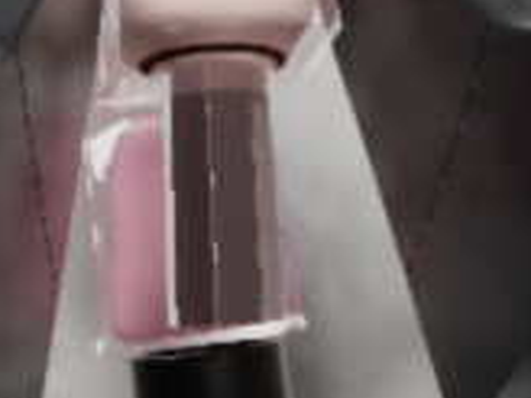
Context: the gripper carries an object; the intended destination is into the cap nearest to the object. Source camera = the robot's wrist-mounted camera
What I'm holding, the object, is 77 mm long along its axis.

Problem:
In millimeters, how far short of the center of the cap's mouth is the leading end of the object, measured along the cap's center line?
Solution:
2.5 mm

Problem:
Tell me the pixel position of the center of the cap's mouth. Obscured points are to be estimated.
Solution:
[205, 348]

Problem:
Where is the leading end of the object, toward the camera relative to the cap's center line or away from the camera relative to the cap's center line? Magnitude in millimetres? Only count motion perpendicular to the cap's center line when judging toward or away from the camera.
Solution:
Unclear from this view: somewhere between 5.0 mm toward and 20.0 mm away. A closer look or another angle would help.

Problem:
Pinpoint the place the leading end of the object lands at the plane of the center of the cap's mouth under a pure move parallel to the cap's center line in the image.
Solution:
[228, 345]

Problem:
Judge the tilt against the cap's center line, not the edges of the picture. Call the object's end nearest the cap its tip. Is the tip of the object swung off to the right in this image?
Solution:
No.

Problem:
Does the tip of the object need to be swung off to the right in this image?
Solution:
Yes.

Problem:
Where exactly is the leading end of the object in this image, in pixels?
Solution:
[225, 324]

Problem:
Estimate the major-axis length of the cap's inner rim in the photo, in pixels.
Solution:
129 px

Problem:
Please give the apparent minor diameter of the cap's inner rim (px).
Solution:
8 px

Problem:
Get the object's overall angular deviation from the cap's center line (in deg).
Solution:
5°
